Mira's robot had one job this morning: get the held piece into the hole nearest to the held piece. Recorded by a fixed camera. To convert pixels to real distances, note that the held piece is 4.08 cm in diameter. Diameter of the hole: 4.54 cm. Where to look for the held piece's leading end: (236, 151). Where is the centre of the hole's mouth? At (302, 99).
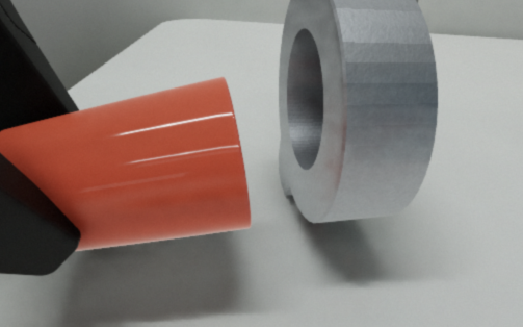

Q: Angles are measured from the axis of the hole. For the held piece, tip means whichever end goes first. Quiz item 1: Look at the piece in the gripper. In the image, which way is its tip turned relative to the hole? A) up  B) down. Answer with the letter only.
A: A
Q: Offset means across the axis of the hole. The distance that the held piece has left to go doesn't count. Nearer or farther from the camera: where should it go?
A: farther
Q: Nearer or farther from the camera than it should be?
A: nearer
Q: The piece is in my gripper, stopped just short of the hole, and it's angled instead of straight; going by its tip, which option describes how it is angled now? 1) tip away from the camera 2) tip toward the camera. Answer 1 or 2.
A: 2
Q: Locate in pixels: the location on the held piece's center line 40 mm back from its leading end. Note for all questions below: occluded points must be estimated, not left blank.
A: (75, 181)
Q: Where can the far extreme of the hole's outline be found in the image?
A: (287, 103)
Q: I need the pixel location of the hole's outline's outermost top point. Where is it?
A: (300, 30)
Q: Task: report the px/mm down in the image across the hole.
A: 3.1
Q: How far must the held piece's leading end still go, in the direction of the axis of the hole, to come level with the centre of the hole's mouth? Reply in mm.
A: 23 mm
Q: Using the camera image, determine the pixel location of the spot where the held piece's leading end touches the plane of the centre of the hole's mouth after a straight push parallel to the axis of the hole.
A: (319, 147)
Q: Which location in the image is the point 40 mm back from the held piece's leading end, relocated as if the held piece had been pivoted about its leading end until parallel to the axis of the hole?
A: (71, 159)
